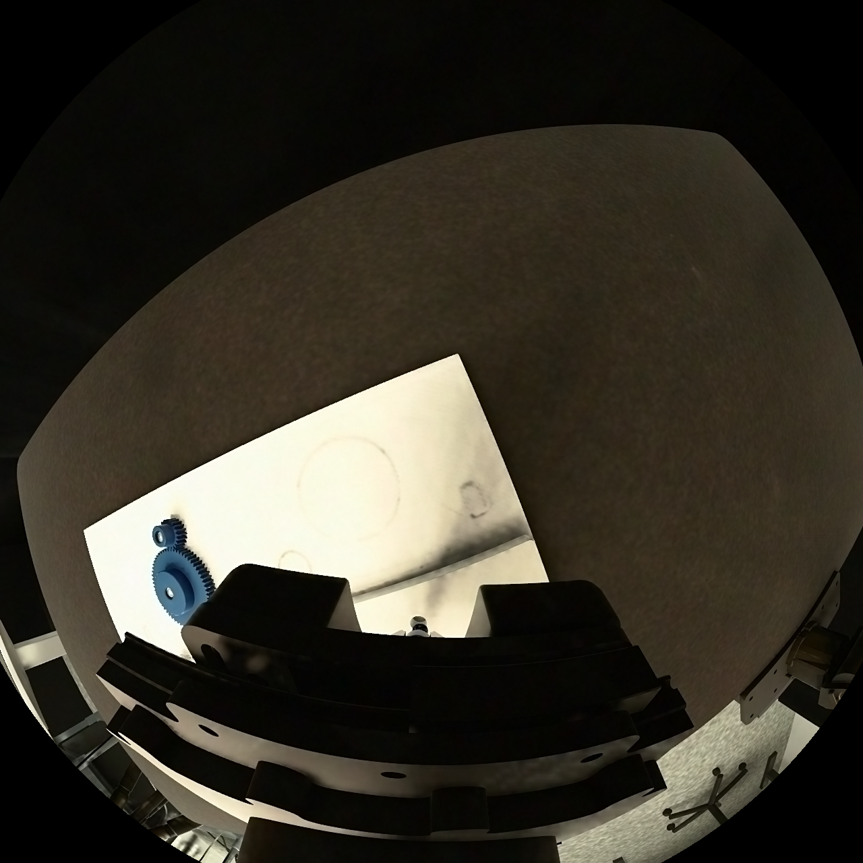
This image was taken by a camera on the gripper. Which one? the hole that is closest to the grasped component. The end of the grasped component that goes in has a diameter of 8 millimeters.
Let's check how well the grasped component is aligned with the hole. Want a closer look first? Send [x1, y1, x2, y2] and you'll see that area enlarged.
[380, 590, 480, 690]
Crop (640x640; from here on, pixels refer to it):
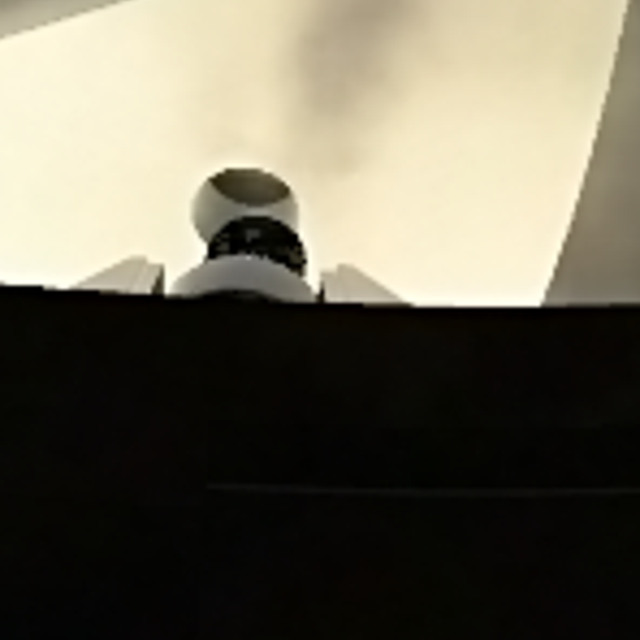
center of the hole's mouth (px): [245, 214]
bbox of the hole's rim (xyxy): [192, 168, 298, 259]
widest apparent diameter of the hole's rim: 108 px
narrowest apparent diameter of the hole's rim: 90 px
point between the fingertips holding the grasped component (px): [231, 306]
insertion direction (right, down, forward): [0.04, 0.11, 0.99]
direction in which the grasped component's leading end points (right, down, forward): [0.03, 0.26, 0.97]
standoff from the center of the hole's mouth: 13 mm
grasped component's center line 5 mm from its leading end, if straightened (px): [252, 287]
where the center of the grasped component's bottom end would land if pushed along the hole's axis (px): [266, 194]
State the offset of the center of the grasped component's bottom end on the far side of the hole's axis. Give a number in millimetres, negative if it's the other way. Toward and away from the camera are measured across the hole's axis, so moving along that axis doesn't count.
-2
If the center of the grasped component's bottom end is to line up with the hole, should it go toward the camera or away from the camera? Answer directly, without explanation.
away
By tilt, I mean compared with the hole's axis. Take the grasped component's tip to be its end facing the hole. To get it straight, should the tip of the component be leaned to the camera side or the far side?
Lean it 8.6° to the camera side.
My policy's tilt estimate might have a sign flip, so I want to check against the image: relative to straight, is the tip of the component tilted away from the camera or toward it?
The tip is tilted away from the camera.
